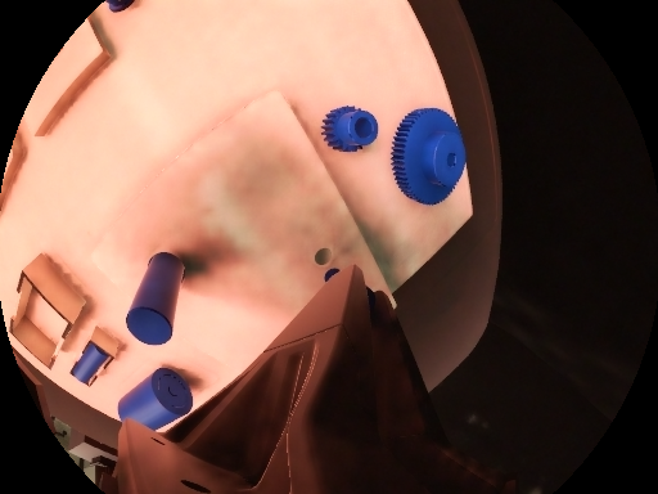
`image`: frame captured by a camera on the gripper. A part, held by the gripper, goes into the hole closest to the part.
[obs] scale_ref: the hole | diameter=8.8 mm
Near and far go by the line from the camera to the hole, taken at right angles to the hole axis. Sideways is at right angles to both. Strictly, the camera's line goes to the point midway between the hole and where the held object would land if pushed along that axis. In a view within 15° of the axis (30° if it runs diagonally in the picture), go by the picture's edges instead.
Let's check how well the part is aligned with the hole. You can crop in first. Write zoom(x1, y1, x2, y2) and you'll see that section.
zoom(260, 200, 390, 330)
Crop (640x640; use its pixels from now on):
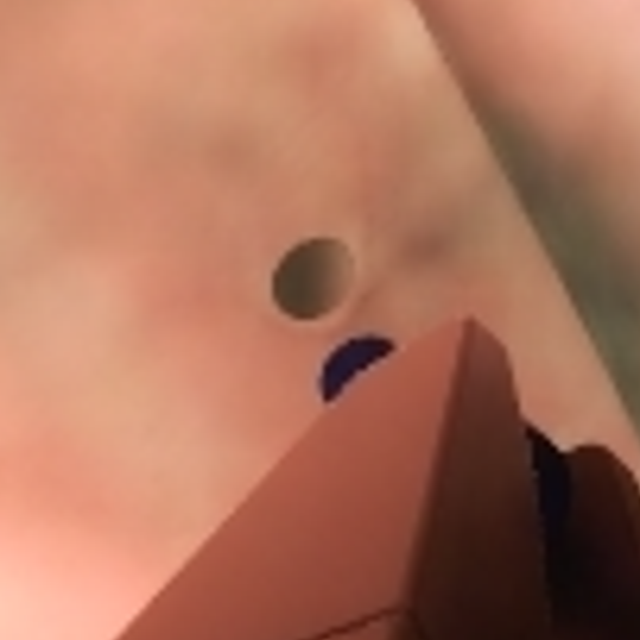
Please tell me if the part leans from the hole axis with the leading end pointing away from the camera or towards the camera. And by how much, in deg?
Hard to tell from this view: probably between 12 deg towards and 19 deg away. A closer look or another angle would help.
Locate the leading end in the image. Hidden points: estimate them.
(362, 376)
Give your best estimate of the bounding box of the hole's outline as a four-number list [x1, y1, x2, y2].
[273, 238, 356, 319]
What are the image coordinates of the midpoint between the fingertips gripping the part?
(476, 413)
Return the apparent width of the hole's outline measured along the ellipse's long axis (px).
90 px
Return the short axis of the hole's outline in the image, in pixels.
73 px
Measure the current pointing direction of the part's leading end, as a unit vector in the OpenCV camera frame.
[-0.29, -0.21, 0.93]
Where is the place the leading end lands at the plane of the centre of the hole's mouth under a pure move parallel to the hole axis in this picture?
(298, 303)
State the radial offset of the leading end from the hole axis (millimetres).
3.0 mm
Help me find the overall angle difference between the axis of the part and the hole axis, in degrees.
15 deg
